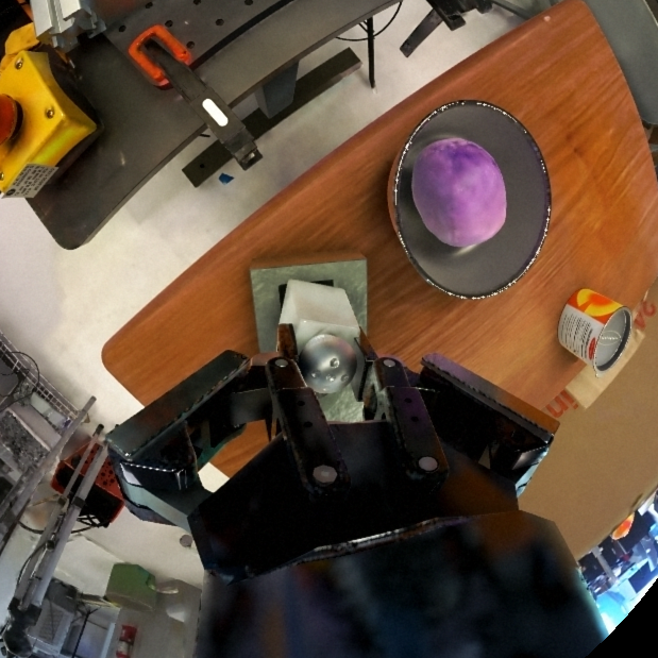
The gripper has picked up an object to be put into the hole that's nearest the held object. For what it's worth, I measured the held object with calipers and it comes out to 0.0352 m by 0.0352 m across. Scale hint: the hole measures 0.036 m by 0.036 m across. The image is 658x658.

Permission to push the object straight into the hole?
Not yet. Twist the object 16° anticlockwise, as seen from its rear end. Then slide it straight in.
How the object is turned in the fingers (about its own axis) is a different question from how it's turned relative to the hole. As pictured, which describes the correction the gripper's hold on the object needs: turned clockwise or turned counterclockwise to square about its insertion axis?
It needs to be turned counterclockwise.
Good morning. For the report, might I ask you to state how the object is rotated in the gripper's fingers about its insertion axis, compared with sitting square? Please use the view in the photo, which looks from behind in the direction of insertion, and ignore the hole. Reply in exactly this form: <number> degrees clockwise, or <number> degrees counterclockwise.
9 degrees clockwise
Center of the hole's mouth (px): (309, 309)
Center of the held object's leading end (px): (310, 310)
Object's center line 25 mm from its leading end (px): (315, 326)
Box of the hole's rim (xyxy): [278, 279, 339, 338]
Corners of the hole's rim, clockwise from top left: (278, 284), (337, 279), (339, 333), (283, 338)
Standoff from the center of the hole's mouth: 0.7 mm
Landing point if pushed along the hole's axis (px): (310, 310)
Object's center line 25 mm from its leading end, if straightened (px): (315, 327)
